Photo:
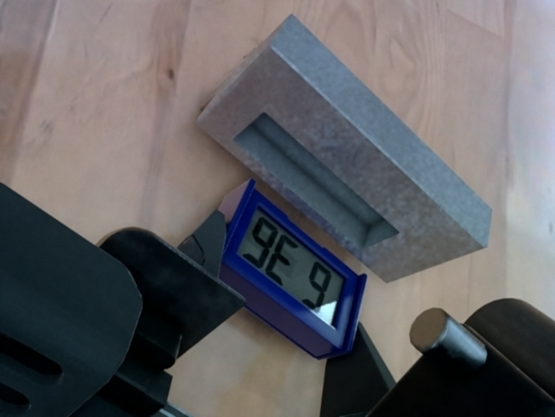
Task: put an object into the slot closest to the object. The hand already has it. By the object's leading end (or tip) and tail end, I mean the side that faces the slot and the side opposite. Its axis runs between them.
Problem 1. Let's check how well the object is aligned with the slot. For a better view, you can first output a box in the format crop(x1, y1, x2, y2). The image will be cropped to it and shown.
crop(80, 50, 410, 380)
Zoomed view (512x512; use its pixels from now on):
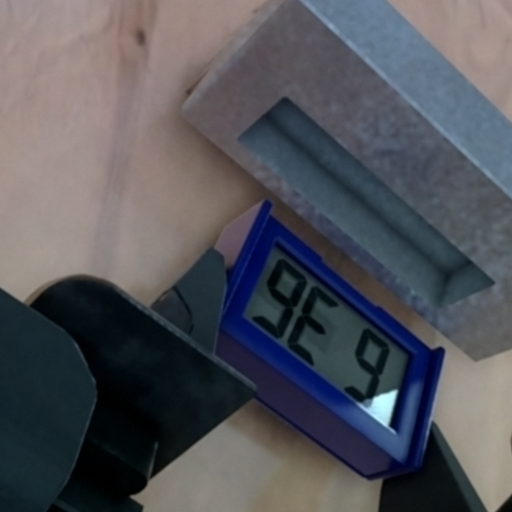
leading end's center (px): [338, 288]
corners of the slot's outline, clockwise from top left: [235, 139], [285, 94], [497, 283], [437, 310]
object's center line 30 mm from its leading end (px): [303, 389]
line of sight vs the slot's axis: 47°
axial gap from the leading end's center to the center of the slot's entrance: 3.2 mm
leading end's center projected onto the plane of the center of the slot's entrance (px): [343, 279]
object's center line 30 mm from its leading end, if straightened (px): [295, 388]
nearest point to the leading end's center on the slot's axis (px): [363, 222]
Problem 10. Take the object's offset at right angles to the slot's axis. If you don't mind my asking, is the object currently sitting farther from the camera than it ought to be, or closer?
farther
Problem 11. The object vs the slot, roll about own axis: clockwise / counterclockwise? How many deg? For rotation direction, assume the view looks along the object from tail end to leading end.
clockwise, 3°
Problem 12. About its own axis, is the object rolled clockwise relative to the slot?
yes
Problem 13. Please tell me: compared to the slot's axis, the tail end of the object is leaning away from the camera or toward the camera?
toward
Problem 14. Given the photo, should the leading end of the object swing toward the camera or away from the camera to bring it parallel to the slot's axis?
toward
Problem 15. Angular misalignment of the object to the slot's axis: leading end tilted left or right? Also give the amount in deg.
left, 3°
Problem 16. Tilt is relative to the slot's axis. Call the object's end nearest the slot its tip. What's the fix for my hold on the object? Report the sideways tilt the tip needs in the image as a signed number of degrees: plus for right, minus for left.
3°
